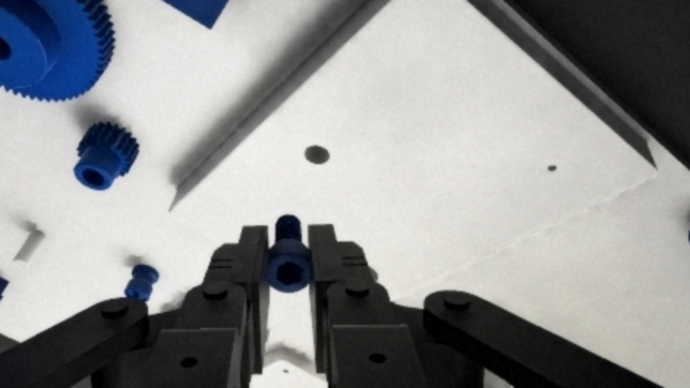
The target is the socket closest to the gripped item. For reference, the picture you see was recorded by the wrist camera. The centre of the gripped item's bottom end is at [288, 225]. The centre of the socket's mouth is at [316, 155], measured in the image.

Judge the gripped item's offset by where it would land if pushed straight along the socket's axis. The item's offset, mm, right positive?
-4 mm
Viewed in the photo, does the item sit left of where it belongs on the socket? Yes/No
Yes
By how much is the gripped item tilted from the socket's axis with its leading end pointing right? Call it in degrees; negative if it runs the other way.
-7
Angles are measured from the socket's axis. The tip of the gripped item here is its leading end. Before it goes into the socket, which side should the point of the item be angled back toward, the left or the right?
It should be angled back toward the right.
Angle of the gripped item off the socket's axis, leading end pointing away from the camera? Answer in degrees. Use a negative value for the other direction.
26
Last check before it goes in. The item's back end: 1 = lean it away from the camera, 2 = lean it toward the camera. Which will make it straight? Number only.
1
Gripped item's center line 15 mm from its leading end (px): [288, 249]
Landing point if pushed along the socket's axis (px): [304, 153]
